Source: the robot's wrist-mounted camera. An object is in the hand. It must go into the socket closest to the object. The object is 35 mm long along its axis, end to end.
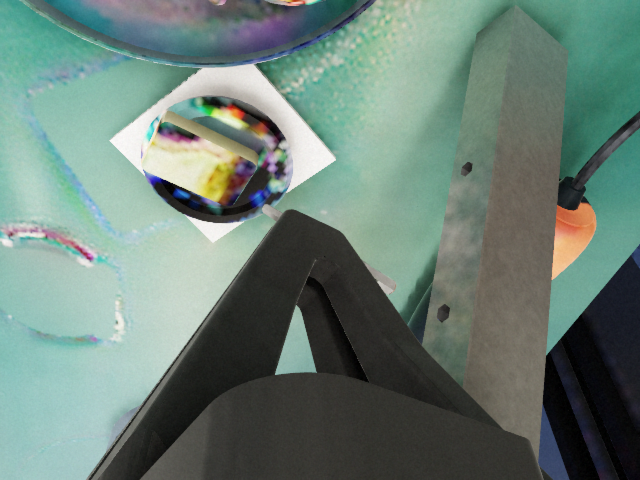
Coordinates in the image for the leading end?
x=393, y=288
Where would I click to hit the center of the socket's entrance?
x=443, y=313
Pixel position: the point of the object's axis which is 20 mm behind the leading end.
x=321, y=243
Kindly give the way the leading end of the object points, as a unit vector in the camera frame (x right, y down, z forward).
[0.81, 0.51, 0.28]
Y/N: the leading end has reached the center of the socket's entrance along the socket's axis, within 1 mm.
No
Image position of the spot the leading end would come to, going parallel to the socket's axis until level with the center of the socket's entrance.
x=448, y=316
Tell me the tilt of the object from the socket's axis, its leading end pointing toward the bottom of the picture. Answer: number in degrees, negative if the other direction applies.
+4.4
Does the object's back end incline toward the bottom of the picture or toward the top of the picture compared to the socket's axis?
Up
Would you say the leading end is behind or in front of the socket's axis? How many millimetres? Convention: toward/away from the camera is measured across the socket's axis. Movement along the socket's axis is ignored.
2.4 mm in front
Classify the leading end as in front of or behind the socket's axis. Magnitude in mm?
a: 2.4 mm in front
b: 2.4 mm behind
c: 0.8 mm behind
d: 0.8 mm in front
a
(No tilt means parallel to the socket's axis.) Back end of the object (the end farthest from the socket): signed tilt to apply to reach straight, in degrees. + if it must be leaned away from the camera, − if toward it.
-6.9°
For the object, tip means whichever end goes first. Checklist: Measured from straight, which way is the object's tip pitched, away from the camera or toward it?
The tip is pitched 6.9° toward the camera.
